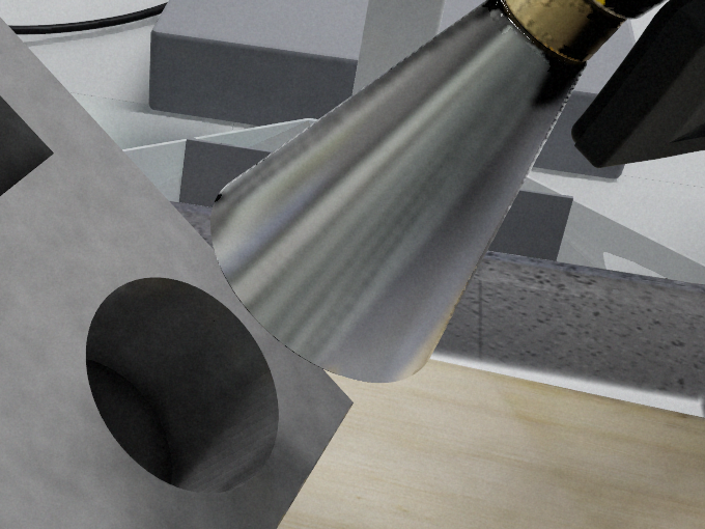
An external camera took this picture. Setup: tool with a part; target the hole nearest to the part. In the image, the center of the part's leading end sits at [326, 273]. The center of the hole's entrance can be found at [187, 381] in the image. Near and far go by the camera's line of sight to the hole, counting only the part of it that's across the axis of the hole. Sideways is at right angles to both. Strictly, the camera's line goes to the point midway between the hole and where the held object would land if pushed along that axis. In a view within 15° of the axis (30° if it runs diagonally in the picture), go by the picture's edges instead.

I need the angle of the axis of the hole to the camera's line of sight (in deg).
43°

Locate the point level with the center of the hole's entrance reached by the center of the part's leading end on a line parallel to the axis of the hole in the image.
[185, 370]

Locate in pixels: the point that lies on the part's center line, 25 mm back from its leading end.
[427, 159]

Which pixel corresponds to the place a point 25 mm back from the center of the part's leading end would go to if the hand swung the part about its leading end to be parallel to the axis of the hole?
[447, 189]

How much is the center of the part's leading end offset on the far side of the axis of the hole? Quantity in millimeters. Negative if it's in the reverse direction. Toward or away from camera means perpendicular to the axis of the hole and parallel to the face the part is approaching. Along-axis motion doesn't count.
1.1

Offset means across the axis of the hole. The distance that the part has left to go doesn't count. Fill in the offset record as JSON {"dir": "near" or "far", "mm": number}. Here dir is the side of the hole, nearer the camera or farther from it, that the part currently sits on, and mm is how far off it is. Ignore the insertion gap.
{"dir": "far", "mm": 1.1}

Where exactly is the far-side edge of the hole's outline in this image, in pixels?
[252, 336]

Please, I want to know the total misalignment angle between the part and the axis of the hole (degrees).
12°
